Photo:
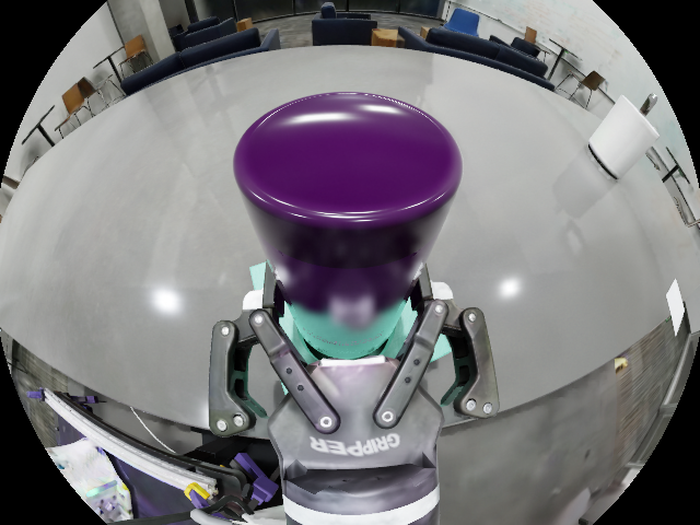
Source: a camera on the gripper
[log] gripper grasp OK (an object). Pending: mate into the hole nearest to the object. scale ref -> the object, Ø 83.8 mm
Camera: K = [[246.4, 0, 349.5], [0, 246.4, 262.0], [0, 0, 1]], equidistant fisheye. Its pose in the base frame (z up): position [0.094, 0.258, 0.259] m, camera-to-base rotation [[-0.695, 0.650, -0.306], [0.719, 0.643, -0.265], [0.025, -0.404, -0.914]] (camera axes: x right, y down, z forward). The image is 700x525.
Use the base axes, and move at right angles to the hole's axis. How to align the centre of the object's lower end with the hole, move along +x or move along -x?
+x
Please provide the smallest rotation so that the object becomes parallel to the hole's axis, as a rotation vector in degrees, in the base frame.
[-3, 3, 0]
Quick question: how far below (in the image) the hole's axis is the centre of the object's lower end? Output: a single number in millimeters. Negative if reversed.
-7.9
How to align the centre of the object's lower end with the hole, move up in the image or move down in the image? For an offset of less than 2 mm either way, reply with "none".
Down
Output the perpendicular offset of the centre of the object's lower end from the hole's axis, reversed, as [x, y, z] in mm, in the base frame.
[5.3, 5.9, 0.0]
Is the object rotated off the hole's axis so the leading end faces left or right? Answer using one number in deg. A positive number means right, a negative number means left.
0
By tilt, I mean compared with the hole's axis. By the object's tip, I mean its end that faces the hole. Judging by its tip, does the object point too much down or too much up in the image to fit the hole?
down
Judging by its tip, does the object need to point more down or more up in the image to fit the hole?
up
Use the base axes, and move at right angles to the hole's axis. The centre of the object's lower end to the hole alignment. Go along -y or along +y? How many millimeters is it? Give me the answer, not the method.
+y, 5.9 mm
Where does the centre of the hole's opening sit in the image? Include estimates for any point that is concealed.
[346, 319]
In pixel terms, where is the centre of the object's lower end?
[345, 308]
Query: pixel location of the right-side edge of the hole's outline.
[396, 318]
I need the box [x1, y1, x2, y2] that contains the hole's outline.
[296, 272, 395, 369]
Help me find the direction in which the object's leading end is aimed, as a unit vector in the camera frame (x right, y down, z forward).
[-0.02, 0.48, 0.88]
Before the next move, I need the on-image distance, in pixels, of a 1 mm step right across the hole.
1.2
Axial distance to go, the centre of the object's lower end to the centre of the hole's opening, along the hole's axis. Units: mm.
Can't tell exactly when looking along the axis: roughly 0 to 21 mm. A side view would help.
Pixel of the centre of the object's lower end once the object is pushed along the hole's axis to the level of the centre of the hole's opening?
[345, 310]
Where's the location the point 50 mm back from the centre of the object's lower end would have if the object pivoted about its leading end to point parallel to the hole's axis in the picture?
[346, 291]
